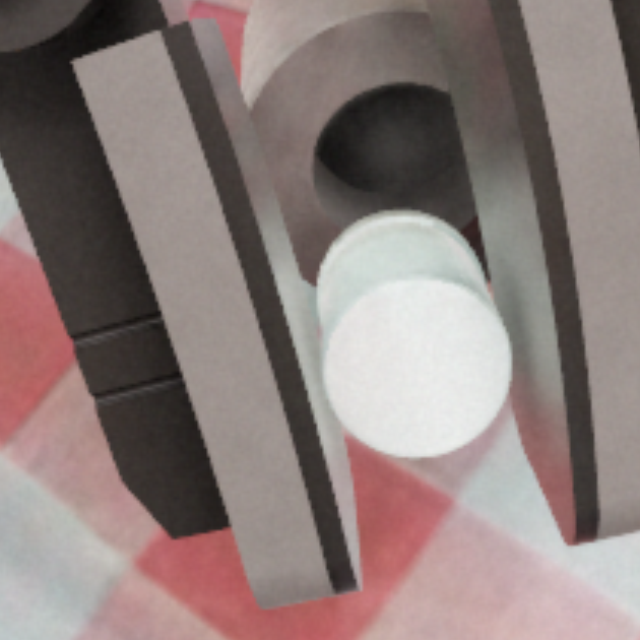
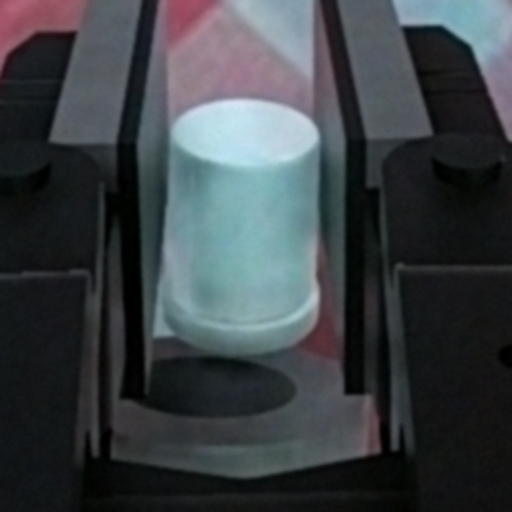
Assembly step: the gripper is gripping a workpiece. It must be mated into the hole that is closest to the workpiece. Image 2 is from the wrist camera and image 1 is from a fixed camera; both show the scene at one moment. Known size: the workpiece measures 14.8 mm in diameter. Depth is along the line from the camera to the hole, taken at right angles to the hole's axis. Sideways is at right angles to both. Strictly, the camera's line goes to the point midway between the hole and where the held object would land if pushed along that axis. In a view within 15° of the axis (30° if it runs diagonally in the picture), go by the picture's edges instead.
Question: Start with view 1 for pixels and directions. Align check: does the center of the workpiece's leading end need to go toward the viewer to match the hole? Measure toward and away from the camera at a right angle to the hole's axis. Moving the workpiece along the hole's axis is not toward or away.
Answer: Yes
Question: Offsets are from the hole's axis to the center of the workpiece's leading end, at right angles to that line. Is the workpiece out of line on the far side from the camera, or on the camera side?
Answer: On the far side from the camera, 9.4 mm.
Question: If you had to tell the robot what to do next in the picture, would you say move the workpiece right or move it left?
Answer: I'd say move it right.
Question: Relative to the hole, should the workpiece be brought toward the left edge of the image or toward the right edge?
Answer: It should be brought toward the right edge.
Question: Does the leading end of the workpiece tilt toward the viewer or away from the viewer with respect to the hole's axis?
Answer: Away
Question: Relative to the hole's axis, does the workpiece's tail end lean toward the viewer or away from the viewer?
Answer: Toward
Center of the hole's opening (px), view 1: [403, 170]
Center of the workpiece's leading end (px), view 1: [400, 292]
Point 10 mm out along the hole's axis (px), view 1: [419, 225]
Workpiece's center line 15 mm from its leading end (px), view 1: [414, 352]
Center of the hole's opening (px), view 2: [207, 385]
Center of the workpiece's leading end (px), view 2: [239, 310]
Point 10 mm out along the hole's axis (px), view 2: [212, 274]
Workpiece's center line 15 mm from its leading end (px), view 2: [244, 168]
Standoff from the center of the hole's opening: 4.0 mm
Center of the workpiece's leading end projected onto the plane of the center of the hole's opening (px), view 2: [237, 352]
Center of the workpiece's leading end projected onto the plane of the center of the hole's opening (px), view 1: [396, 268]
